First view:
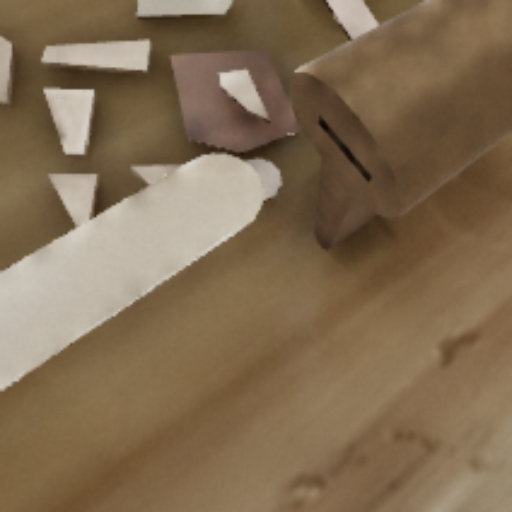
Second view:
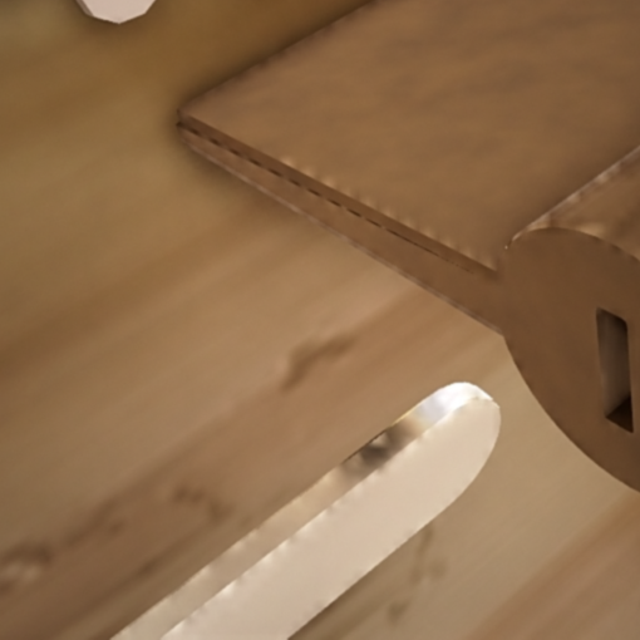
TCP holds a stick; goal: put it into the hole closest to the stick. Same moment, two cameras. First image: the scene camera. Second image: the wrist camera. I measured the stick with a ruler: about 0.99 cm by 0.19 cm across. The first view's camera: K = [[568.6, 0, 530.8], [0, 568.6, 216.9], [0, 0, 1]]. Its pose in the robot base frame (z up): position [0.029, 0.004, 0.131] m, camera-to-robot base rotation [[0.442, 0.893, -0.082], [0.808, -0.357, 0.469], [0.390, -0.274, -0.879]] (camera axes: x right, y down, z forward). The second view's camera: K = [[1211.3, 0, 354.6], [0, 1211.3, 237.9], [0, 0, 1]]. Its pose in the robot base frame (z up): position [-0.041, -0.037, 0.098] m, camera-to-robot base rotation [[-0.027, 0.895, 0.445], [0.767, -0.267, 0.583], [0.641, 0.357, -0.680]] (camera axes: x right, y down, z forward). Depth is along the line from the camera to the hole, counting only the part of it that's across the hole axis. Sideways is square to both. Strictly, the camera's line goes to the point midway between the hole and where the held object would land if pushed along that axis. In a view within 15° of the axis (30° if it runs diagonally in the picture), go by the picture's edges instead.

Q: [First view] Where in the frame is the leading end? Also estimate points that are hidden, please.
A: (254, 171)

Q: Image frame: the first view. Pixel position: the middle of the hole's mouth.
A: (344, 149)

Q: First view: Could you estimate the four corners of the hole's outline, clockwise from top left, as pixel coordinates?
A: (319, 114), (372, 176), (369, 183), (318, 123)

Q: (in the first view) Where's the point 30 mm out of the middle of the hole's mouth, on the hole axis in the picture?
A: (122, 292)

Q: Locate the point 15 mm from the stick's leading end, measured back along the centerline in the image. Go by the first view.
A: (139, 244)

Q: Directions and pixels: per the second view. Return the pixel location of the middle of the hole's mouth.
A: (614, 371)

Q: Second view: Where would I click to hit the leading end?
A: (491, 411)

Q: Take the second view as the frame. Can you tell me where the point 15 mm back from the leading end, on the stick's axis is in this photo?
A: (310, 554)

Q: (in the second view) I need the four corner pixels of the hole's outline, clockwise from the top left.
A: (595, 305), (626, 321), (633, 434), (604, 417)

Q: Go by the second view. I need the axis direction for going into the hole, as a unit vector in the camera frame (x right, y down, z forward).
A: [0.75, -0.49, 0.44]

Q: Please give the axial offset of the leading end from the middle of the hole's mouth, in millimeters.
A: 10.7

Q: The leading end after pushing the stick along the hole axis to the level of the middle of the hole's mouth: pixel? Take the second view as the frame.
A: (601, 322)

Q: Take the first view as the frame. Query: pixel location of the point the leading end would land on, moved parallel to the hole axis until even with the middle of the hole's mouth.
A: (324, 129)

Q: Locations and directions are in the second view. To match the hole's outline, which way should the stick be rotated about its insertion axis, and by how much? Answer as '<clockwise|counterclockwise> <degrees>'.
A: counterclockwise 10

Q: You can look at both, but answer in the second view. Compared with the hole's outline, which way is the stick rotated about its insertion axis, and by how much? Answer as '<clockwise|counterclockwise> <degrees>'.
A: clockwise 10

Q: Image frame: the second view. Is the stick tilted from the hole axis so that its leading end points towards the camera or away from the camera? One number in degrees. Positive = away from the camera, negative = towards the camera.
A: -1

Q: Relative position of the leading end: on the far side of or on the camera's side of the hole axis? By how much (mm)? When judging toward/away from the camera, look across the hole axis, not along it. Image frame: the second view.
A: 2.7 mm to the camera's side

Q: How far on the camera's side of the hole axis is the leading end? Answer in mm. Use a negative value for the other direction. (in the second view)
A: +2.7

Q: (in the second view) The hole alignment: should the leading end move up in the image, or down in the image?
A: down

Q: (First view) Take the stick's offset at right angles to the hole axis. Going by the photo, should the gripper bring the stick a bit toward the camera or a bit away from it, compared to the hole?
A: A bit toward the camera, 1.9 mm.

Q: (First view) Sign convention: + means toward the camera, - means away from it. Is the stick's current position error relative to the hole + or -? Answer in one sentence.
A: The error is -.
